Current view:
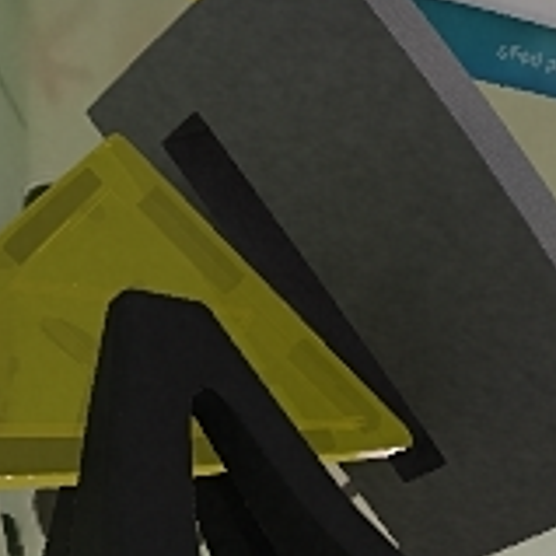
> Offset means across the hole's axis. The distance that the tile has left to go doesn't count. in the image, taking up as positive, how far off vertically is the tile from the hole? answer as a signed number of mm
+3.0 mm
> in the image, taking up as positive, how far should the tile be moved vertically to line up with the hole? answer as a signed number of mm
-3.0 mm
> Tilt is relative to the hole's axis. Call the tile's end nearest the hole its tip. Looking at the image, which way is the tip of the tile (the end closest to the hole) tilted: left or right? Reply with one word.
left
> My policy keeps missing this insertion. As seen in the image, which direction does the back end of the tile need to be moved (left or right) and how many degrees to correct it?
Left, 6 degrees
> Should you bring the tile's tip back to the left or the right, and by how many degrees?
The right, 6°
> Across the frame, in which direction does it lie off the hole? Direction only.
left
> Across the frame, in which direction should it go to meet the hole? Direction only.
right
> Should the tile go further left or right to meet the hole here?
right
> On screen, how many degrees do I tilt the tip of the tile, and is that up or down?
15°, down
